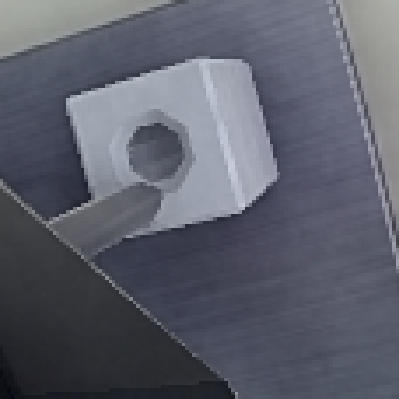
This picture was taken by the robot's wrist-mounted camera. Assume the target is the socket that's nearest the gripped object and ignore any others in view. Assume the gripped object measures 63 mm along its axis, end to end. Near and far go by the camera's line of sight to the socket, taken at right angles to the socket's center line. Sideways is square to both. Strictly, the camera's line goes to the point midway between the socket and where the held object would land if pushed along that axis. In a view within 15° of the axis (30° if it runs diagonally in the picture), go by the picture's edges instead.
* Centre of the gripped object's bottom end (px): [156, 194]
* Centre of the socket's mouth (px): [151, 153]
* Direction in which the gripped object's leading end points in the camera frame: [0.56, -0.17, 0.81]
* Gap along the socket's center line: 4.6 mm
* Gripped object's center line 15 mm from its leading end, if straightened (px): [122, 211]
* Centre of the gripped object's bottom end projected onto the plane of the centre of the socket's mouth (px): [165, 190]
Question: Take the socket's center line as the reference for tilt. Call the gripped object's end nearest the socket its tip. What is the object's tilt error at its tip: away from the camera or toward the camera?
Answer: The tip is off by 13.9° toward the camera.
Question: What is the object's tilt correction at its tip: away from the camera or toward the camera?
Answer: The tip needs 13.9° away from the camera.
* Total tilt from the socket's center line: 14.0°
